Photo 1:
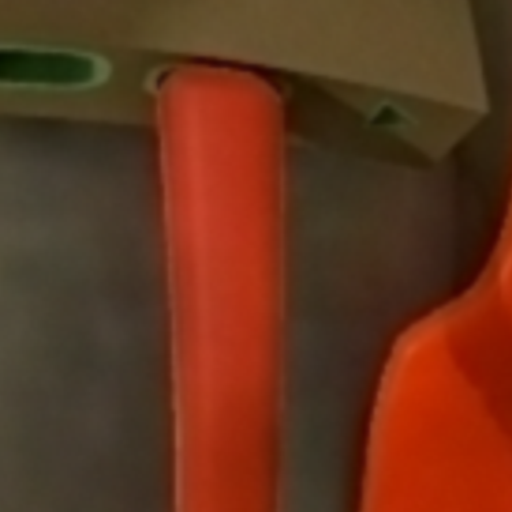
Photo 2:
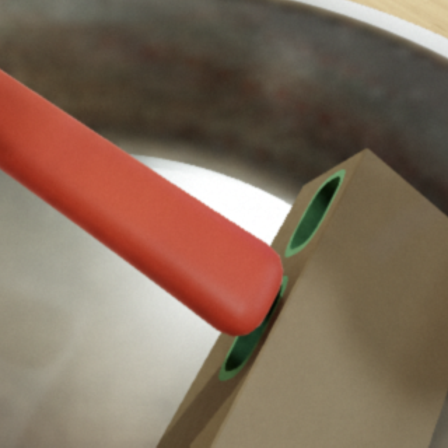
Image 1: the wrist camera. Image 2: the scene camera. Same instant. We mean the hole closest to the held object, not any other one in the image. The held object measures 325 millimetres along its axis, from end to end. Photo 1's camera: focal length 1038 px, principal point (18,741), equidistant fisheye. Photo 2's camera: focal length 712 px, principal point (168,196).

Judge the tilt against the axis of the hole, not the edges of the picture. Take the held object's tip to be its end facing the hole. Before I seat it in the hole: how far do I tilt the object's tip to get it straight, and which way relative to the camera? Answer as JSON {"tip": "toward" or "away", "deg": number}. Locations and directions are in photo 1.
{"tip": "away", "deg": 7}
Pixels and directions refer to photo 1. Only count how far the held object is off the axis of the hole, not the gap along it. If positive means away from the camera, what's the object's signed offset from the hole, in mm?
-7 mm
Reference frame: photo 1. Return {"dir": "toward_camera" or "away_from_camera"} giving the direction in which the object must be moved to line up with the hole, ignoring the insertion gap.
{"dir": "away_from_camera"}
